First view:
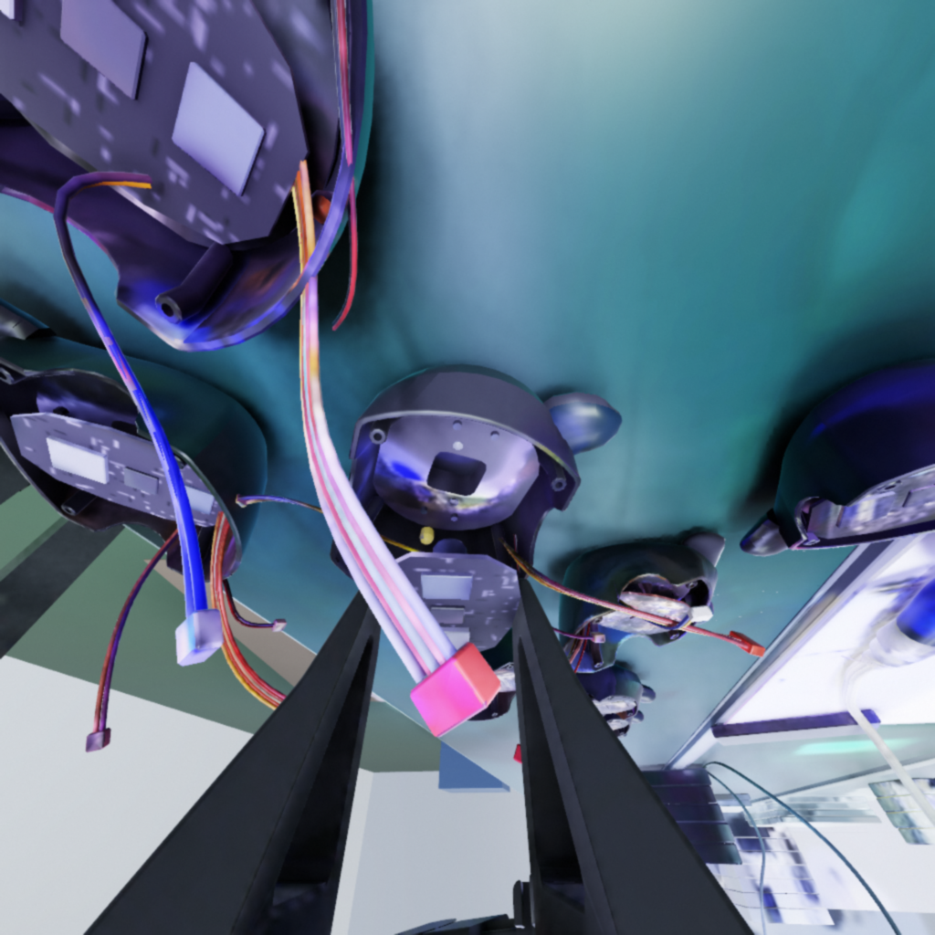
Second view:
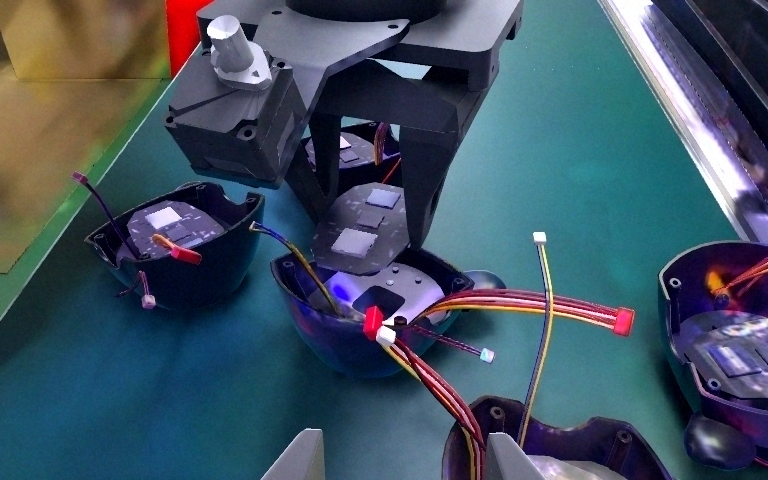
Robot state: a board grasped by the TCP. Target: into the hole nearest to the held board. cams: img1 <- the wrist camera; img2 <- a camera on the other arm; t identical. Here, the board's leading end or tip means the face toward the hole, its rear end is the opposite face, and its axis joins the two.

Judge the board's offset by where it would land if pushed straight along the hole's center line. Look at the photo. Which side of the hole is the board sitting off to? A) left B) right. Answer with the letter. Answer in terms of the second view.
A
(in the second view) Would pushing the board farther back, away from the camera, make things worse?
No
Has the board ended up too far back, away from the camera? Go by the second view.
No
